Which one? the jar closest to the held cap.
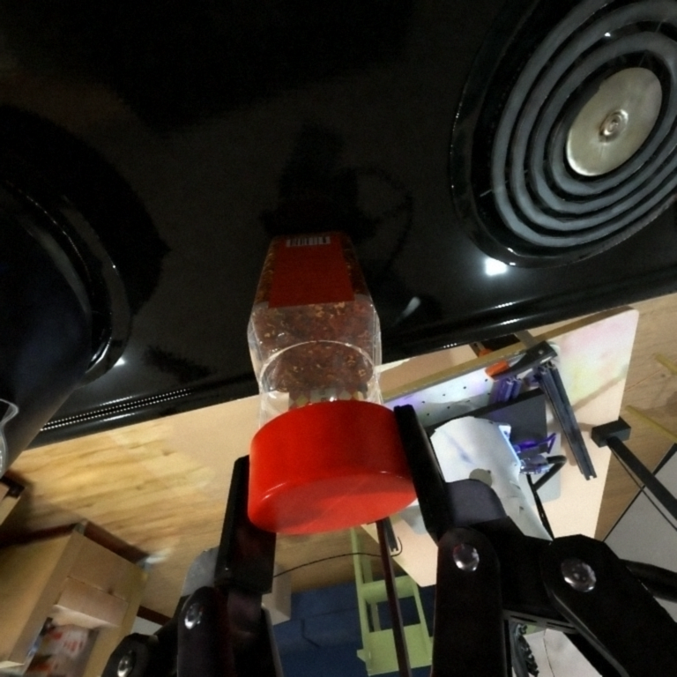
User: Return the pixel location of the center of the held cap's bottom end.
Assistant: (329, 443)
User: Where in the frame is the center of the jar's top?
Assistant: (322, 429)
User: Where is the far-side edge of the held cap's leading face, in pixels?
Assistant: (330, 473)
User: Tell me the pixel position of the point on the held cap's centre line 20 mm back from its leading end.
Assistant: (337, 502)
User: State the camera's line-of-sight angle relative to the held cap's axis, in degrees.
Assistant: 64 degrees
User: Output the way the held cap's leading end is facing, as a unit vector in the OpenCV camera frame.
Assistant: [-0.15, -0.70, 0.70]
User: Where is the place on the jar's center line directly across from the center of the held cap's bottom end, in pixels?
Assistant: (323, 442)
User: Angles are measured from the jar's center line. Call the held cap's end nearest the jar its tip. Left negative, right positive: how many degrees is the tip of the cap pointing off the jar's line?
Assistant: -3°
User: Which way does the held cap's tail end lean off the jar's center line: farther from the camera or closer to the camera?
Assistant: farther
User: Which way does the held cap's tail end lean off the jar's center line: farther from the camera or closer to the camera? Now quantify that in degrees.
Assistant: farther, 9 degrees
